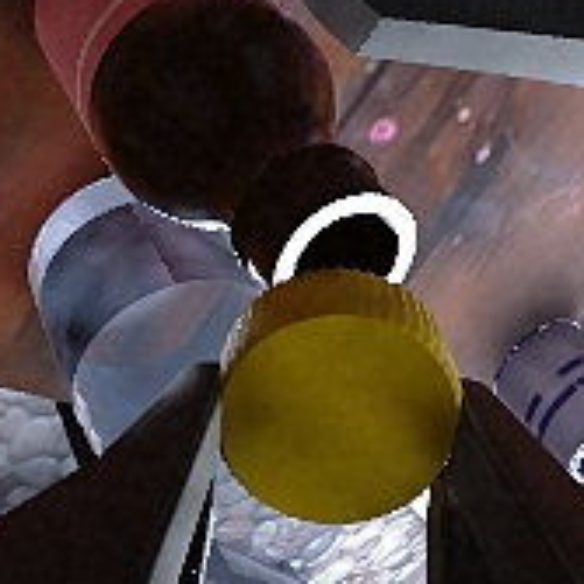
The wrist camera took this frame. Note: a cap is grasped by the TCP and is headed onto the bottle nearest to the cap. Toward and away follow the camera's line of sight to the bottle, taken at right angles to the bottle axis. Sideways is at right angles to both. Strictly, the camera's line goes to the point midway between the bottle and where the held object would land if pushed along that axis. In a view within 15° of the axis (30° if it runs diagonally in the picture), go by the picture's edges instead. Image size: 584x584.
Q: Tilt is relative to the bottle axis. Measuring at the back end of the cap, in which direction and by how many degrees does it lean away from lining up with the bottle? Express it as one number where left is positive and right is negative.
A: +11°
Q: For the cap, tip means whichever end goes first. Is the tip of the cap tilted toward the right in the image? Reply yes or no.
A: yes
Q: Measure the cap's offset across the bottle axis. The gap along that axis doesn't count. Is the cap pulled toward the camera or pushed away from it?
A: pulled
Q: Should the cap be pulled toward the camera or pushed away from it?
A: pushed
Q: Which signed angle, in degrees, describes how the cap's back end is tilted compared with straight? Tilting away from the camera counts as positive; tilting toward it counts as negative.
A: -31°
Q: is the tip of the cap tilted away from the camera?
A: yes
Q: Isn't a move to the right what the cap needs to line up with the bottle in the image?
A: Yes
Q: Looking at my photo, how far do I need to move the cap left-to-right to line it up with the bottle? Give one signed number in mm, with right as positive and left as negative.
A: +11.3 mm
